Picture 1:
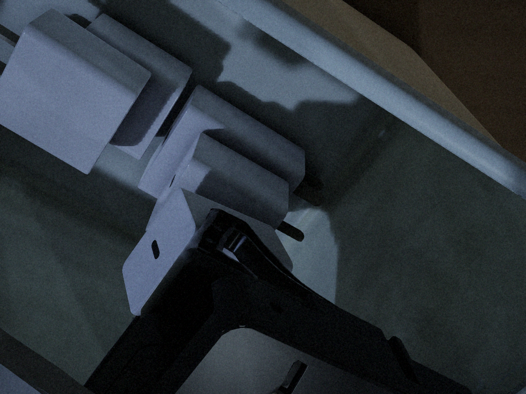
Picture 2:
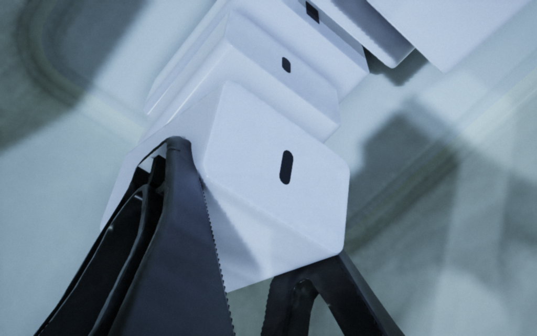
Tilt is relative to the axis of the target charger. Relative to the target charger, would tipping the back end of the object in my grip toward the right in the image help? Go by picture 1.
No
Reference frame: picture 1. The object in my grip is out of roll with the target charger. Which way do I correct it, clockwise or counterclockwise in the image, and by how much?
Counterclockwise, by 5°.
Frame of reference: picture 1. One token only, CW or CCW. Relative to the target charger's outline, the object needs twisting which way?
CCW
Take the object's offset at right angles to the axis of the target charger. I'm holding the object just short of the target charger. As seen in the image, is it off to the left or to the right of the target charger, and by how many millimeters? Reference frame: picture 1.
To the left, 4.5 mm
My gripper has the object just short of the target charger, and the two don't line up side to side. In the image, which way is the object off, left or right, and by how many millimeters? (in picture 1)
Left, 4.5 mm
